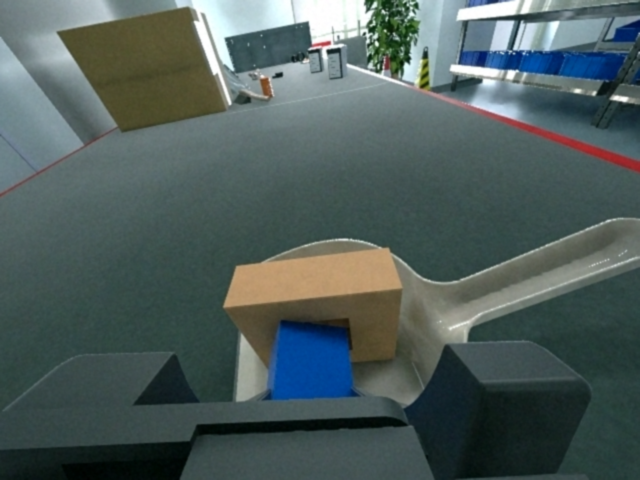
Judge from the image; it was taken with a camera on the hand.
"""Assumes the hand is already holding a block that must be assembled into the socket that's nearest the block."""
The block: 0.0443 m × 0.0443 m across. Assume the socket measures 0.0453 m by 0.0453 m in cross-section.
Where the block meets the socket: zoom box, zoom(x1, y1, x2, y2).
zoom(230, 270, 380, 420)
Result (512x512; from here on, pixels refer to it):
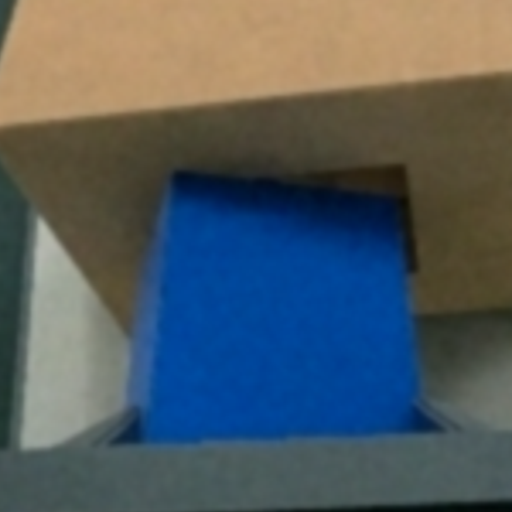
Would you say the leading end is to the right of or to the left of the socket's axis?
Left
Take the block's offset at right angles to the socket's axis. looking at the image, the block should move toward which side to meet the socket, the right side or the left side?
the right side
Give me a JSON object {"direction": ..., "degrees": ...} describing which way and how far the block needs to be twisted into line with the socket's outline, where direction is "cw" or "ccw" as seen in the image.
{"direction": "ccw", "degrees": 24}
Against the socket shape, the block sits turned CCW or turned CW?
CW
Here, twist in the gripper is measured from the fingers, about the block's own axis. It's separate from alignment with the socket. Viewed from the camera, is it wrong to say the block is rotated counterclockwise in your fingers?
Yes
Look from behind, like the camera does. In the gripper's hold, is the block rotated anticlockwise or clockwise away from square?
It's rotated clockwise by 14 degrees.
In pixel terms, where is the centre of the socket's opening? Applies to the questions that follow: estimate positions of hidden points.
[304, 232]
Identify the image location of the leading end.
[261, 238]
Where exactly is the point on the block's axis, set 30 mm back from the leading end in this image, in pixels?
[260, 398]
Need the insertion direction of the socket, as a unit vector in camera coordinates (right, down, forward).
[-0.02, -0.65, 0.76]
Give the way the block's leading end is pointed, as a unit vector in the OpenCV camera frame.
[-0.03, -0.65, 0.76]
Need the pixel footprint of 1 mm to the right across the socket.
4.8
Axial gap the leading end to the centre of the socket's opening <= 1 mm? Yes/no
Yes
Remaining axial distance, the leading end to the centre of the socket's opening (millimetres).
0.8 mm
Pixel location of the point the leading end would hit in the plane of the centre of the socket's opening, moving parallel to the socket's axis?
[261, 234]
